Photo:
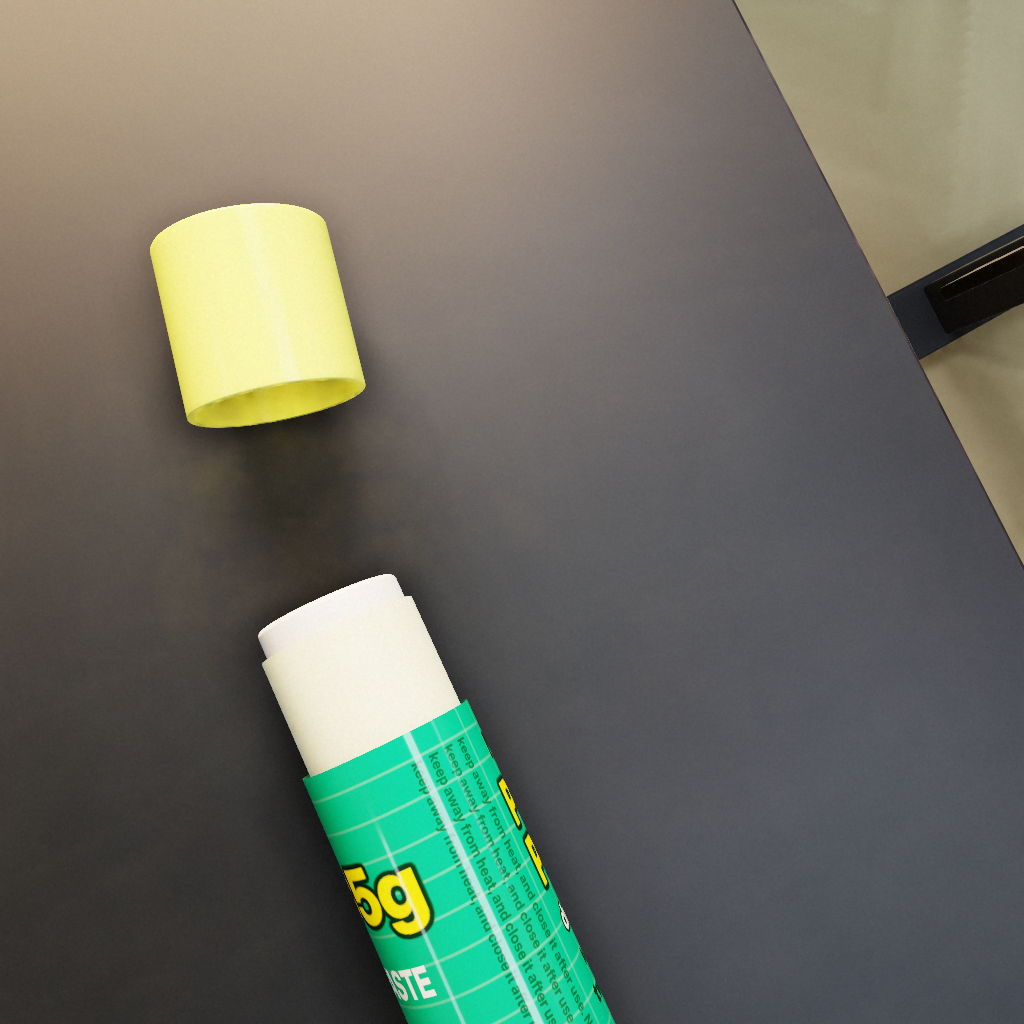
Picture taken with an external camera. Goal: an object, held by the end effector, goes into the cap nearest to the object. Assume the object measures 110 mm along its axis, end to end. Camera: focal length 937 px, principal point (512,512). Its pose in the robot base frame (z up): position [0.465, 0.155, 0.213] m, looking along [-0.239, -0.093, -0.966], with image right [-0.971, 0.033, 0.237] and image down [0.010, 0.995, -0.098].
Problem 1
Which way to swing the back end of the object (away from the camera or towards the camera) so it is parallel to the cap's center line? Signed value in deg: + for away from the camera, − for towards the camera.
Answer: +7

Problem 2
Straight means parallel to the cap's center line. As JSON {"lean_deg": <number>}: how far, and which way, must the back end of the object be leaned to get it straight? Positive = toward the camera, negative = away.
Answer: {"lean_deg": -7}

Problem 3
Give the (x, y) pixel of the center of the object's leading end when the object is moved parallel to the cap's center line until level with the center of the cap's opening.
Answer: (279,404)

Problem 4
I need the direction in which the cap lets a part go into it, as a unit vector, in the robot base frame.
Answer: [0.21, -0.98, 0.00]

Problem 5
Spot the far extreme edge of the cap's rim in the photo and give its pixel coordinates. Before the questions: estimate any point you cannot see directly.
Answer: (282,419)

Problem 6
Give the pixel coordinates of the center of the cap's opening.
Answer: (278,404)

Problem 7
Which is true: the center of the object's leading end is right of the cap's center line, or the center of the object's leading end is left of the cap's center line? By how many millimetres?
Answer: right, 0.2 mm

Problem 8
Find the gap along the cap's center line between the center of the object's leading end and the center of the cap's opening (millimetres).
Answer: 34.9 mm

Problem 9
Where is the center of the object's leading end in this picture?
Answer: (326,603)

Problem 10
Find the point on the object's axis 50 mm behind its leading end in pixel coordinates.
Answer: (450,881)

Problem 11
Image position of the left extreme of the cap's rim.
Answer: (195,420)

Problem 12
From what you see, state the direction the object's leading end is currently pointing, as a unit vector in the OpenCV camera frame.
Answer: [-0.43, -0.90, 0.11]

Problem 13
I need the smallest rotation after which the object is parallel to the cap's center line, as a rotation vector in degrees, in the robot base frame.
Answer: [-7, -2, -10]

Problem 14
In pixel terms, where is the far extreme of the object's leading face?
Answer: (329,610)
